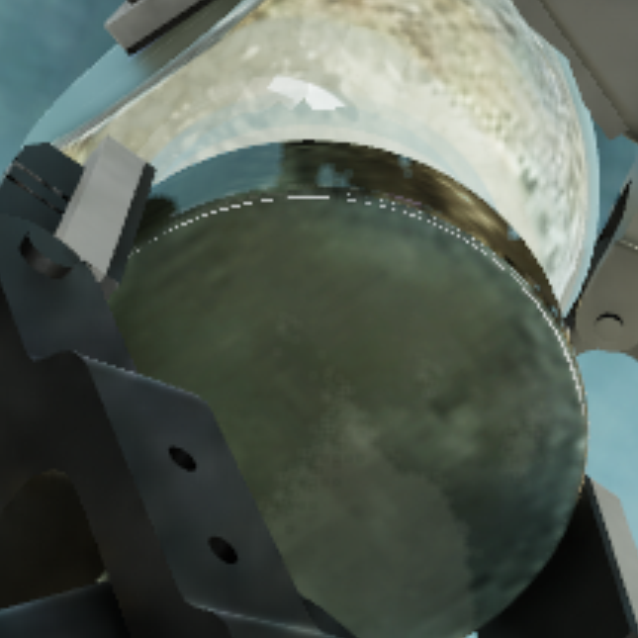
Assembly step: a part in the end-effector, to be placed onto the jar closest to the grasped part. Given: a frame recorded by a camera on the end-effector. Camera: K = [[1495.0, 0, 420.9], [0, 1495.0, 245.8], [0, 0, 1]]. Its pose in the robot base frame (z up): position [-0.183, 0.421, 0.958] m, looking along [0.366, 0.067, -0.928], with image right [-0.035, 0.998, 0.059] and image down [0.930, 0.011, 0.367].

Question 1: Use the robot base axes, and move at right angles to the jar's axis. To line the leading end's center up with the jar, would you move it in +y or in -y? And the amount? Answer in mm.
0 mm
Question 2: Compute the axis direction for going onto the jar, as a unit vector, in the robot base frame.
[0.00, 0.00, -1.00]
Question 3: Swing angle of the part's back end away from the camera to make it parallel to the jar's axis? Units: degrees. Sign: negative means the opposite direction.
0
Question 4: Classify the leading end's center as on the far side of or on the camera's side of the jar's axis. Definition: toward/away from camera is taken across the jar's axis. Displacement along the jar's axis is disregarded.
Camera's side
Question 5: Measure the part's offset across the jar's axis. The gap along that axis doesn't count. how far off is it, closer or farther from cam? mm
closer, 3 mm
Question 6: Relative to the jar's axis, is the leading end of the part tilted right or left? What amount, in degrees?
0 deg
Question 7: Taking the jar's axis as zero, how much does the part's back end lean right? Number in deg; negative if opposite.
0
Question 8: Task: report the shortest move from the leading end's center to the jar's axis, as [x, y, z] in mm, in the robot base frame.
[2.8, -0.3, 0.0]
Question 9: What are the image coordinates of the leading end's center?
(311,385)
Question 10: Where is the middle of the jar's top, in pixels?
(310,330)
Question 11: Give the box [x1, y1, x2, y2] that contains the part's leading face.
[47, 139, 568, 603]
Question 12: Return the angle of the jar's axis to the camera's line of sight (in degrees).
25 deg
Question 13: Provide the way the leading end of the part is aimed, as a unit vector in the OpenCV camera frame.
[-0.06, -0.37, 0.93]
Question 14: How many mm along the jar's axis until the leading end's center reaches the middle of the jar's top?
23 mm
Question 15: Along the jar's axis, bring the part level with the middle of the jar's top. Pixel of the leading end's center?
(313,311)
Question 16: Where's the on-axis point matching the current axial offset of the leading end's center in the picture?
(308,406)
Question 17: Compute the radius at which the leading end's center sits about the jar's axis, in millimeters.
3 mm
